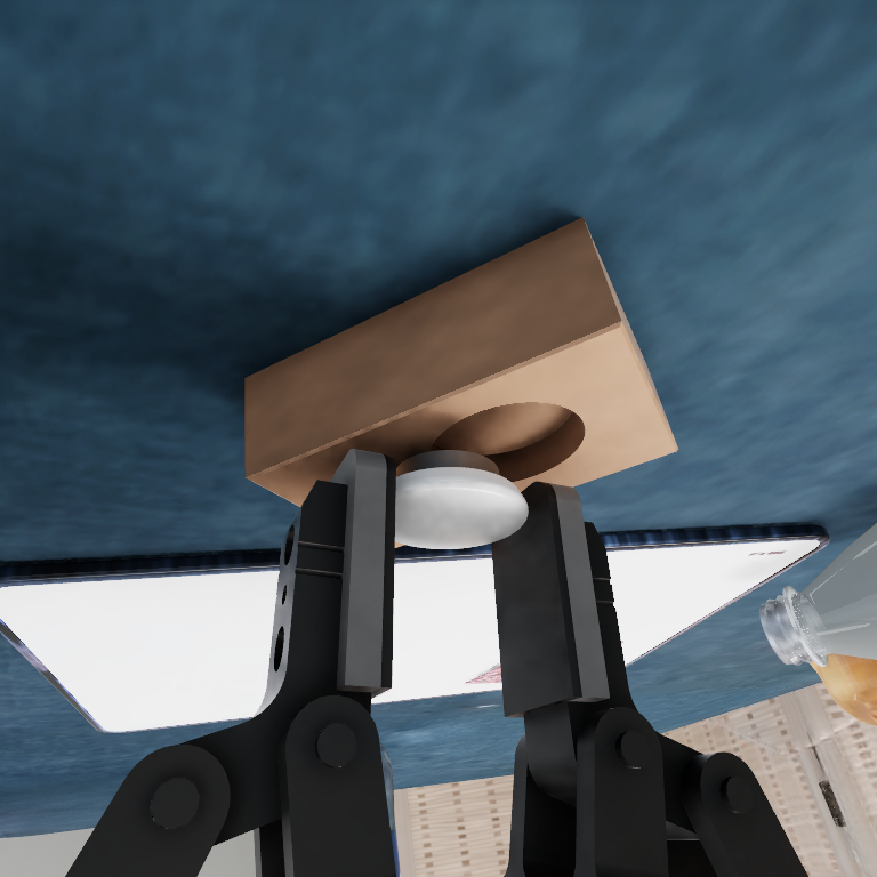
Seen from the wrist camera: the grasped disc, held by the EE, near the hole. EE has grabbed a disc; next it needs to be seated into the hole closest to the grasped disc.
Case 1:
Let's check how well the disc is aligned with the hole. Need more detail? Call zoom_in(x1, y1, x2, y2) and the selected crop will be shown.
zoom_in(240, 280, 680, 720)
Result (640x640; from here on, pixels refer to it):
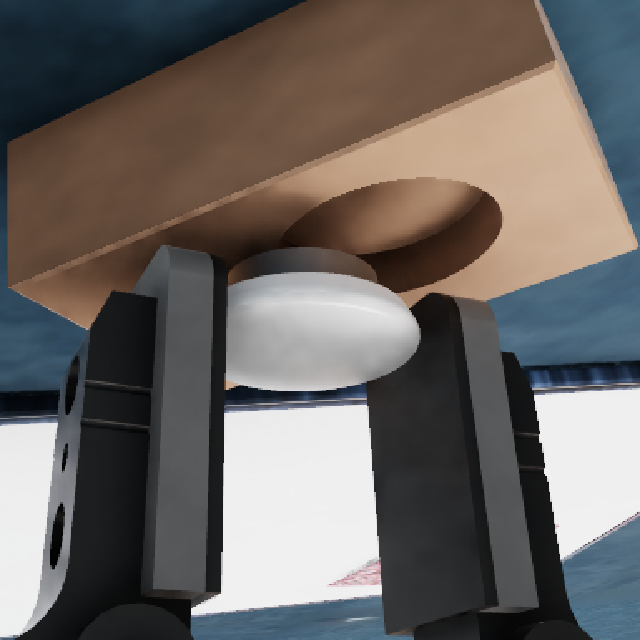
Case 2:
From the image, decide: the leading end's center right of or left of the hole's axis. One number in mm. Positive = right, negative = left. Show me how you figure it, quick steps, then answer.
Leading end at [301, 283], hole at [389, 243]
Gap along the axis ≈ 4.1 mm
Pushed straight in, it lands at [296, 256]
Its miss has a component of 93.0 px left
Scale that way ≈ 7.76 px/mm
Offset = 93.0 / 7.76 = 12.0 mm
So: -12.0
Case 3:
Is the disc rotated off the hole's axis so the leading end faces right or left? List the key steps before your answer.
Leading end at [301, 283]
10 mm back along its center line: [303, 357]
If it were straight, that would be at [313, 355]
The difference has a component of 10.8 px left
At about 8.22 px/mm, that's 10.8 / 8.22 = 1.3 mm
Its back end leans asin(1.3 / 10) = 7° that way, so its leading end points right
So: Right
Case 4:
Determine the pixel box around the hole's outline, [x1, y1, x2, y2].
[275, 178, 502, 298]
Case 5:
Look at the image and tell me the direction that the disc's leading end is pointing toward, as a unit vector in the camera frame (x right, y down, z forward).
[-0.02, -0.87, 0.50]
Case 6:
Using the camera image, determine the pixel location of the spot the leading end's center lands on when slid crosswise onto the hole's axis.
[395, 271]
